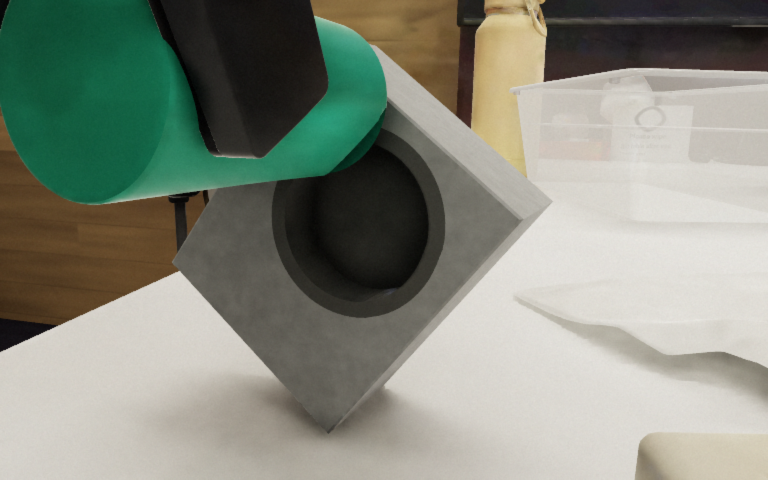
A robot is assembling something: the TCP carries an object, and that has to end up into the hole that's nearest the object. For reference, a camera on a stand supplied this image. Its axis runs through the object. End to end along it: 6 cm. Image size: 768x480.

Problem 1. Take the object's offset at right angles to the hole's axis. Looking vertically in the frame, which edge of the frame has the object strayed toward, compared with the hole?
The top edge
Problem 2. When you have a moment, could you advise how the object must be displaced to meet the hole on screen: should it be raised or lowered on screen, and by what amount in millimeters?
Lowered, 27.0 mm
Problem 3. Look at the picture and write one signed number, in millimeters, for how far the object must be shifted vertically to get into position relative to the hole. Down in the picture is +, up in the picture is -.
+27.0 mm
